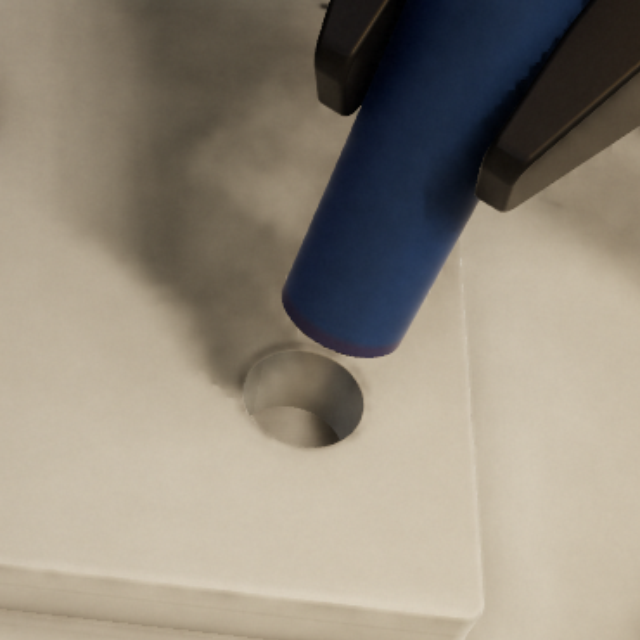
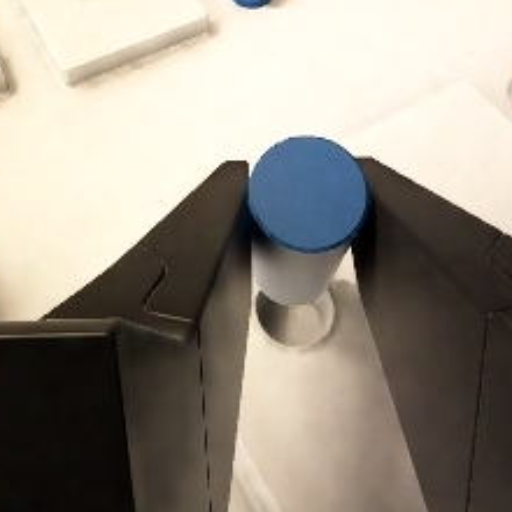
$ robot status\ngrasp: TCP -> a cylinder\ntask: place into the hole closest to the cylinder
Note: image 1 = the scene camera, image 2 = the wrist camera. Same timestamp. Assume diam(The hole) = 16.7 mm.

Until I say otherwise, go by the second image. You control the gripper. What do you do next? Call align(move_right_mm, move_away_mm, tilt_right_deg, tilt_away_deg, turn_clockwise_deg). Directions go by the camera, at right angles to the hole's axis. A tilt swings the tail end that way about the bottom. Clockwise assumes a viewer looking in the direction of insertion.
align(2.4, -0.1, -1, 15, 0)

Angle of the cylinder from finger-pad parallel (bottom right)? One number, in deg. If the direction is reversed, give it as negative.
0
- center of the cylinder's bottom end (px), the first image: (341, 316)
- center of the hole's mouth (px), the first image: (303, 396)
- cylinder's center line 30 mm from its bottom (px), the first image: (447, 99)
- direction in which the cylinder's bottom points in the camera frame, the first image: [-0.33, 0.69, 0.64]
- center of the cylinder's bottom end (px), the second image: (292, 263)
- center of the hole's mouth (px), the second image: (294, 307)
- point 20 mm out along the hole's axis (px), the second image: (304, 265)
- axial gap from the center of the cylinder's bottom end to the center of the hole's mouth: 19.3 mm
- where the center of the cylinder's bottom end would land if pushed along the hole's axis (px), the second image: (284, 304)
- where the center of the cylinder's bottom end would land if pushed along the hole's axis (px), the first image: (314, 408)
